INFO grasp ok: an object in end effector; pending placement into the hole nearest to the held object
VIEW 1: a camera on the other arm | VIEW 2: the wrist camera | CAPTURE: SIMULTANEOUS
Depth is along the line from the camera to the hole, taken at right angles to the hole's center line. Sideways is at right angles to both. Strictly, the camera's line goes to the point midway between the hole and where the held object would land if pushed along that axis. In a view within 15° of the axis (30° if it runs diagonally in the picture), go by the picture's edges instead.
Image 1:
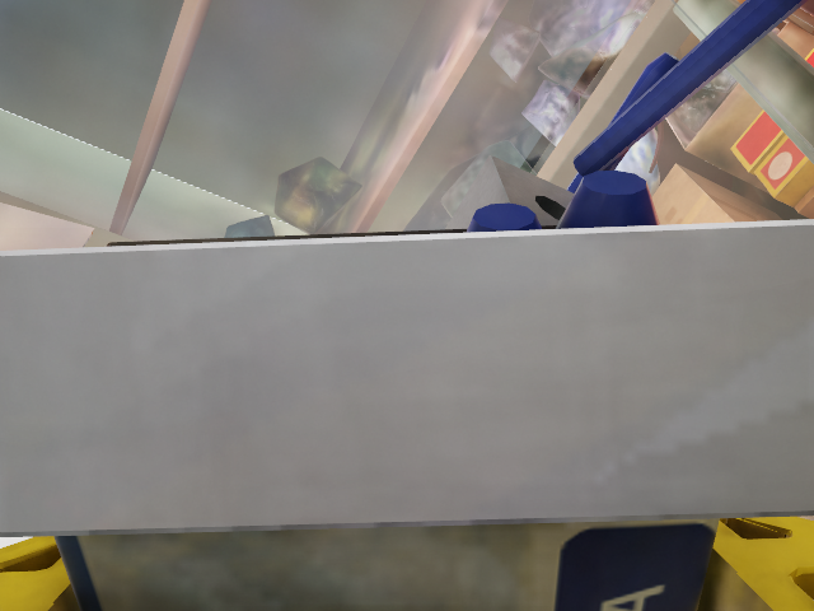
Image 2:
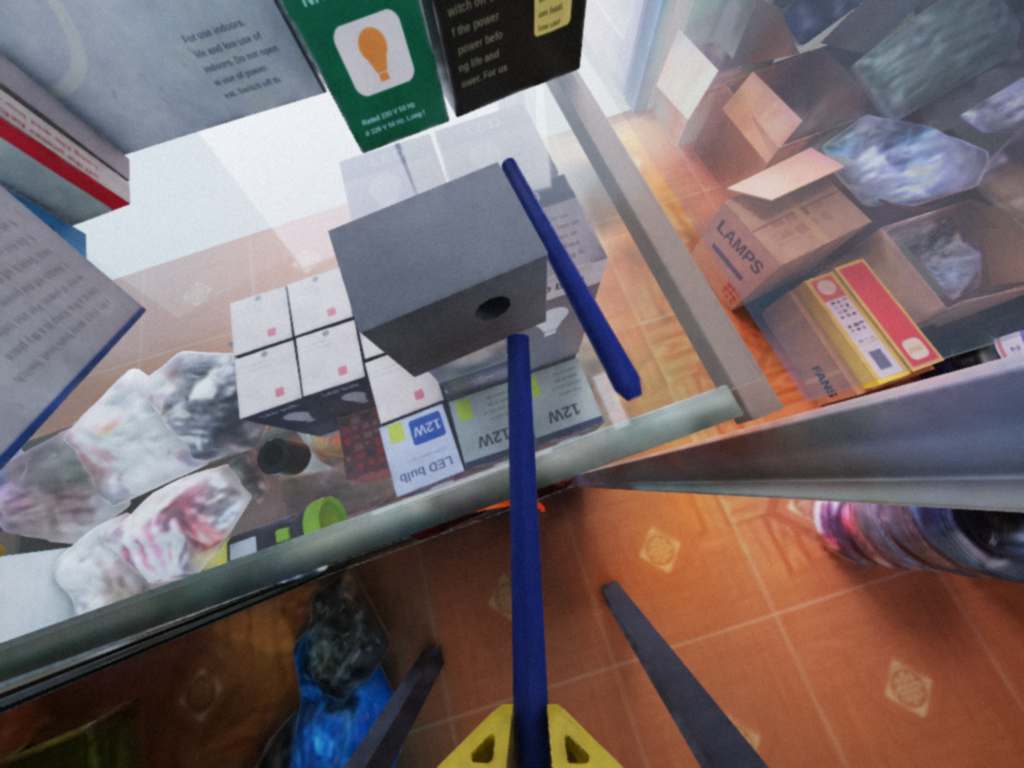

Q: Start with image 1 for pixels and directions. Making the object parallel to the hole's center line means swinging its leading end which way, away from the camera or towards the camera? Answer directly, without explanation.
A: Towards
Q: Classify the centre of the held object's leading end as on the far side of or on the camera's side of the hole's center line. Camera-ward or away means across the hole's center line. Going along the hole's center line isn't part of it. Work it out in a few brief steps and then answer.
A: Image 1: leading end at (583, 167), hole at (555, 209)
Image 2: leading end at (518, 337), hole at (493, 308)
Let g be the gap along the axis, d the offset away from image 1's camera, and s the offset to the right in image 1
s ≈ 0.1 mm
In image 1 it looks 14.1 mm out along the axis: 0.96 g + 0.3 d = 14.1
In image 2 it looks 3.8 mm across the axis (right is positive): 0.85 d - 0.52 s = 3.8
Solving: g = 13.3 mm, d = 4.5 mm
Answer: Far side
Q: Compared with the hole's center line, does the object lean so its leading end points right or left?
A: Left
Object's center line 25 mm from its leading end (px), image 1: (648, 111)
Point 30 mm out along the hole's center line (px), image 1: (616, 119)
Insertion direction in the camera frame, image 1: [-0.45, 0.75, 0.48]
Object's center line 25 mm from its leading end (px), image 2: (520, 407)
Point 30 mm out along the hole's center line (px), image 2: (526, 381)
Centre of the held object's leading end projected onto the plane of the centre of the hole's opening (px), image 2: (503, 307)
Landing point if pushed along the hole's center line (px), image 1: (558, 205)
